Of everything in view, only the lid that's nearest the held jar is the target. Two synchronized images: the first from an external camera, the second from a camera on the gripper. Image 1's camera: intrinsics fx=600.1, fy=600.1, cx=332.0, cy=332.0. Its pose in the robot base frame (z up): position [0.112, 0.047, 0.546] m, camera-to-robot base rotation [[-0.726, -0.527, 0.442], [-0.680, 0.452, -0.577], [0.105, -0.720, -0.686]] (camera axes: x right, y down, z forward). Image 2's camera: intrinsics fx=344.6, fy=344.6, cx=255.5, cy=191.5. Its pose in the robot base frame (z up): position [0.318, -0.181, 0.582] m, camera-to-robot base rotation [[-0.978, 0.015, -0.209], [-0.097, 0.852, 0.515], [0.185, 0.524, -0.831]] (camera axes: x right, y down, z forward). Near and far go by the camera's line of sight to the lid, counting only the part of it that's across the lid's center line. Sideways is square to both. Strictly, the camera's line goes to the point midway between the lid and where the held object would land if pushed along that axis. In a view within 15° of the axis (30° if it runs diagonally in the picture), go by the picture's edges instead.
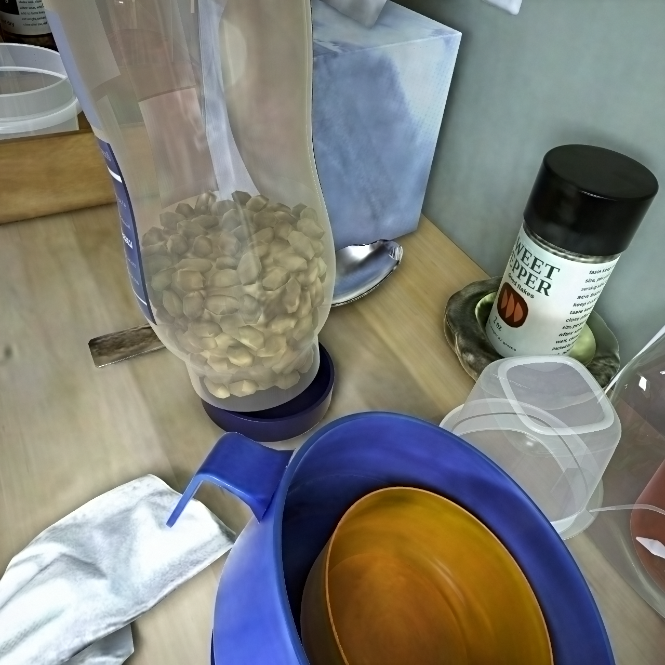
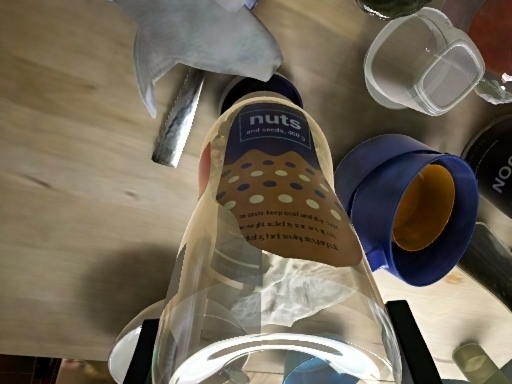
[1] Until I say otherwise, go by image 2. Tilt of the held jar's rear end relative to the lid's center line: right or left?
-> left
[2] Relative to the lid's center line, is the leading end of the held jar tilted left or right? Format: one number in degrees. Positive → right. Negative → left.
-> 10
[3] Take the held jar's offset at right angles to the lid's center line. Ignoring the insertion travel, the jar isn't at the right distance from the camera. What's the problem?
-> It's too far from the camera.
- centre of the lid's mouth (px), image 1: (267, 368)
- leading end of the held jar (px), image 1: (255, 365)
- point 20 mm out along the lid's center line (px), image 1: (269, 339)
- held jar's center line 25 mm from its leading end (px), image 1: (247, 323)
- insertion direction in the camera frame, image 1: [-0.10, 0.72, 0.69]
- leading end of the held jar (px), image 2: (263, 129)
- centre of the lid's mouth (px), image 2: (262, 116)
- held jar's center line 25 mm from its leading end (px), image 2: (263, 143)
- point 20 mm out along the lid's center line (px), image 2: (268, 125)
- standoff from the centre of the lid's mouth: 7.6 mm
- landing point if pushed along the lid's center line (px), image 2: (261, 125)
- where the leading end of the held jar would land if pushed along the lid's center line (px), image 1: (255, 375)
